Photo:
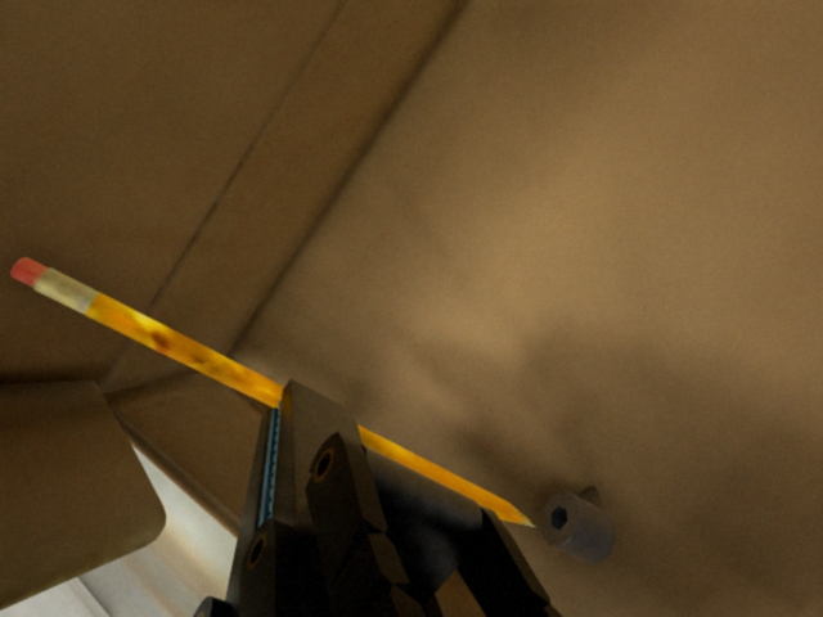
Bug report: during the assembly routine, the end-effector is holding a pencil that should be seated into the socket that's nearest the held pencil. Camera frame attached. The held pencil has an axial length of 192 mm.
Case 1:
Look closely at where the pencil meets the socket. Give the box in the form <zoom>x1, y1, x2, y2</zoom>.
<zoom>470, 470, 610, 610</zoom>
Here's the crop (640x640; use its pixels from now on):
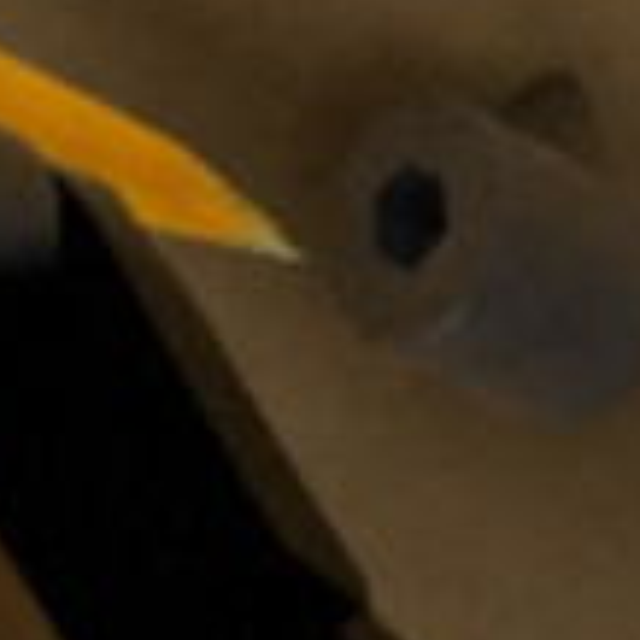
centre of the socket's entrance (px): [408, 215]
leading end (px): [306, 257]
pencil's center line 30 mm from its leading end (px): [56, 131]
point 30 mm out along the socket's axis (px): [148, 80]
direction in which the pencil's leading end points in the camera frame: [0.78, 0.51, 0.37]
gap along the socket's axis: 10 mm
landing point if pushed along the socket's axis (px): [390, 299]

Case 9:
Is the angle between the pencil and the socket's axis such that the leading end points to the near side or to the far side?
far side

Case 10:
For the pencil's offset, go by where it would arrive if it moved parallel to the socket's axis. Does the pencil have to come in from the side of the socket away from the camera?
No
